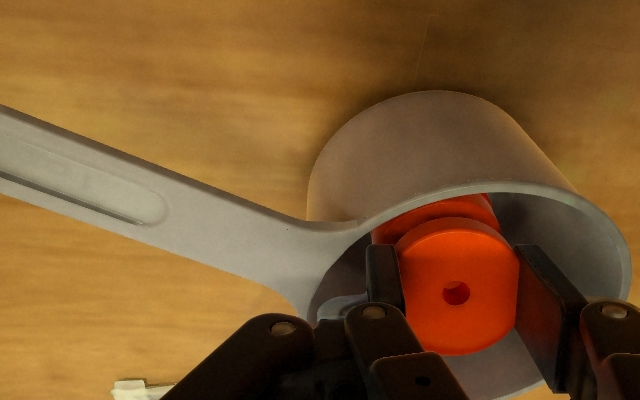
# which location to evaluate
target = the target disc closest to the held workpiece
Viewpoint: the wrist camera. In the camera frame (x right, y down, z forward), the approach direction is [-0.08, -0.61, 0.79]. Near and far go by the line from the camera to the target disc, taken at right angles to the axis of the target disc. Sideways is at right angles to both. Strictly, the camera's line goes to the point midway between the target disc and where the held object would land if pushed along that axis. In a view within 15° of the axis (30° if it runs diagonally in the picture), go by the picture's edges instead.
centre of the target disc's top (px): (439, 252)
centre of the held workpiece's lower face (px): (449, 278)
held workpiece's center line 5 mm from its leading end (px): (452, 287)
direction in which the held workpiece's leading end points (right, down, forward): [0.04, -0.32, 0.95]
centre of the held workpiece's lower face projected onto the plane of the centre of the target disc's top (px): (440, 252)

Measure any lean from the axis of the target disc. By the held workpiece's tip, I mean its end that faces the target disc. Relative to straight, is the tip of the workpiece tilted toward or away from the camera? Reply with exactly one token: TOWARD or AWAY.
AWAY

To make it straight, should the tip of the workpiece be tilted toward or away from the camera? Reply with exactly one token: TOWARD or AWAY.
TOWARD
